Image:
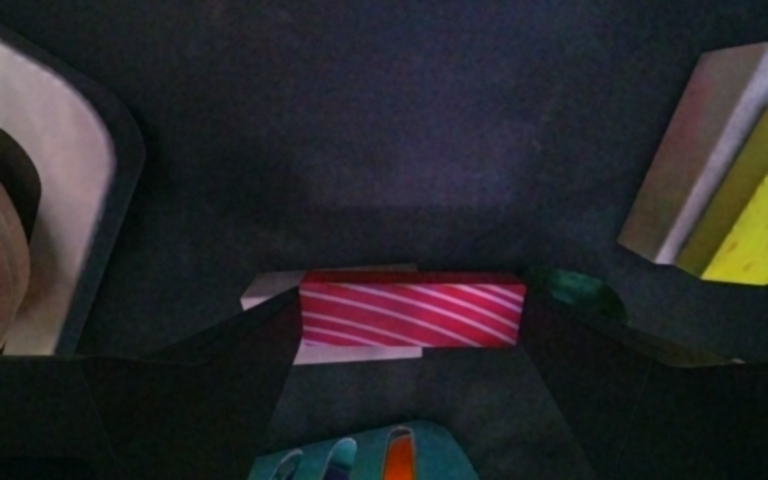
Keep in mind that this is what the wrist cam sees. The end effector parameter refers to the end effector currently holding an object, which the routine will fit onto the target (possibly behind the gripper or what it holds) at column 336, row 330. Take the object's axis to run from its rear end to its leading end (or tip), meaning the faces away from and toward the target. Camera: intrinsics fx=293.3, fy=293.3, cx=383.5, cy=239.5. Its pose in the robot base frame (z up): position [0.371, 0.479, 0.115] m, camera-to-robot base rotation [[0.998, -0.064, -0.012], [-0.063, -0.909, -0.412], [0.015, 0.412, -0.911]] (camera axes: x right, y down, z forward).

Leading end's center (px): (409, 301)
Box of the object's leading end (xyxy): [305, 269, 514, 330]
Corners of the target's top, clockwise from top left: (237, 298), (422, 286), (423, 358), (260, 368)
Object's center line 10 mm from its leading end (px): (411, 316)
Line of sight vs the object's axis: 30°
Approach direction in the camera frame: [-0.01, -0.41, 0.91]
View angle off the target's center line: 42°
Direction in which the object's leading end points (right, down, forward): [-0.01, -0.31, 0.95]
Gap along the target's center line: 4 mm
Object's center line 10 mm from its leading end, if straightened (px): (411, 318)
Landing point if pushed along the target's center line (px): (408, 294)
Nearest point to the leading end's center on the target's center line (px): (334, 337)

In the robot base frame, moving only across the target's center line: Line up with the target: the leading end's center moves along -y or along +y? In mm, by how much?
-y, 15 mm

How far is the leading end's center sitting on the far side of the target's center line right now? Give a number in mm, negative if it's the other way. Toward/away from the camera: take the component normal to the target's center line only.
-18

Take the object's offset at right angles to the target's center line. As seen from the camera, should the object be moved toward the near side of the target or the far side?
far

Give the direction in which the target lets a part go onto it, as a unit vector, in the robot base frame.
[0.00, 0.00, -1.00]

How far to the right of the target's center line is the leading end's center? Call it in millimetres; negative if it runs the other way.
28

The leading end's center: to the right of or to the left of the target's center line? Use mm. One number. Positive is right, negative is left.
28

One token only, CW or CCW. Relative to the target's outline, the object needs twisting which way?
CCW

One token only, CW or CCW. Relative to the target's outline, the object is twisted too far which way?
CW

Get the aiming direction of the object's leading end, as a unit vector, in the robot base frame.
[0.00, -0.11, -0.99]

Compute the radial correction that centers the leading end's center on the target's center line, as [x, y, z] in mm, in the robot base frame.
[-30.0, -15.2, 0.0]

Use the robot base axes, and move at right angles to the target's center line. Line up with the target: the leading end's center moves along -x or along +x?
-x

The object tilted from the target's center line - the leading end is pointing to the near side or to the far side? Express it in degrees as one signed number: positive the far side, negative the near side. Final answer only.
6

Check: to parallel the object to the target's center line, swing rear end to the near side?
No
